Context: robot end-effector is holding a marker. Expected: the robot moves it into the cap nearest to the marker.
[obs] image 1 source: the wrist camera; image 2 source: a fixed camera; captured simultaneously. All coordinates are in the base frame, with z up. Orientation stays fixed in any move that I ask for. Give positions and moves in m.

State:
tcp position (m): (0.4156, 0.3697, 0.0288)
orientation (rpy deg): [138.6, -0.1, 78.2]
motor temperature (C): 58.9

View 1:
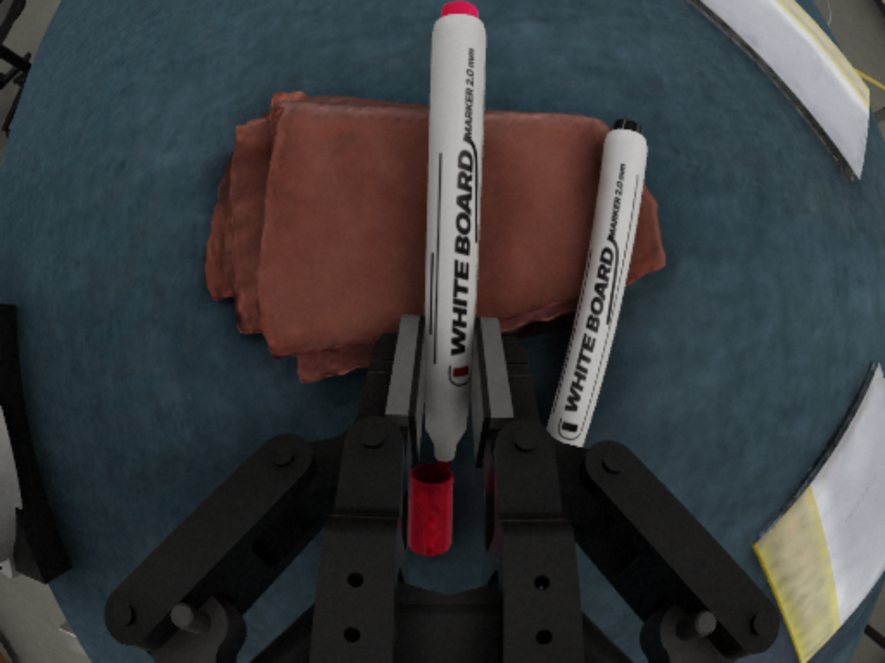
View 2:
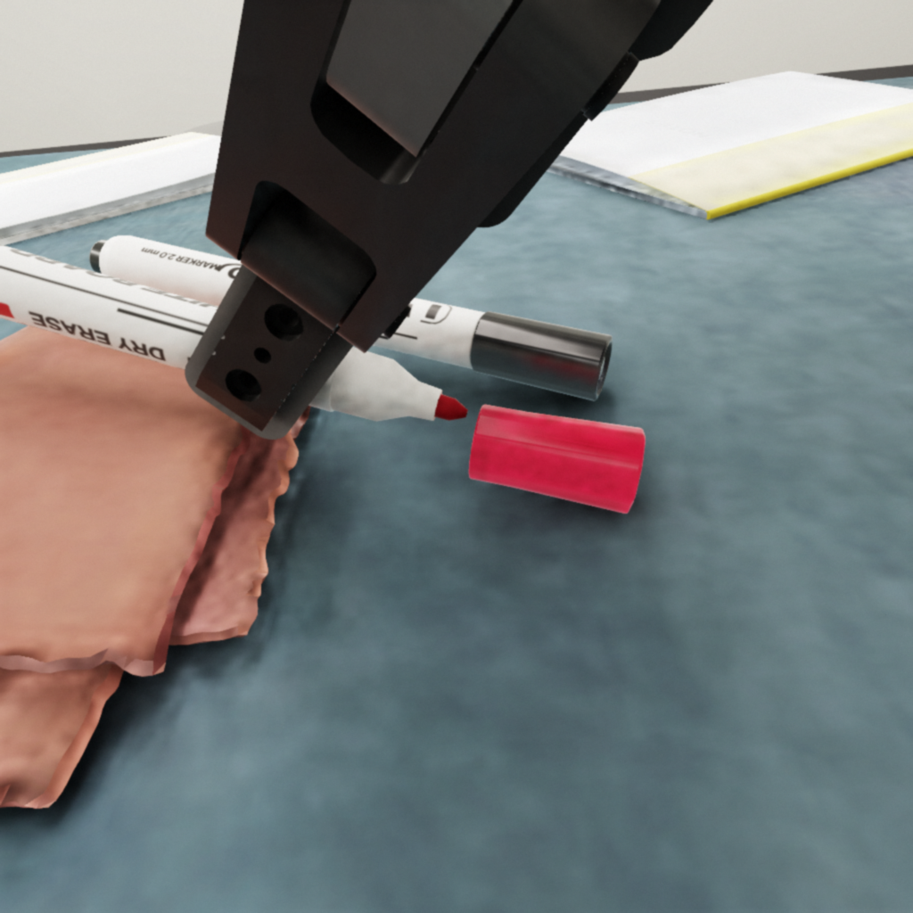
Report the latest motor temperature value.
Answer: 58.9 C

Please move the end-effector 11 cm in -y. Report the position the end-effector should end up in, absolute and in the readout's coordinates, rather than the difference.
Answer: (0.4156, 0.2597, 0.0288)
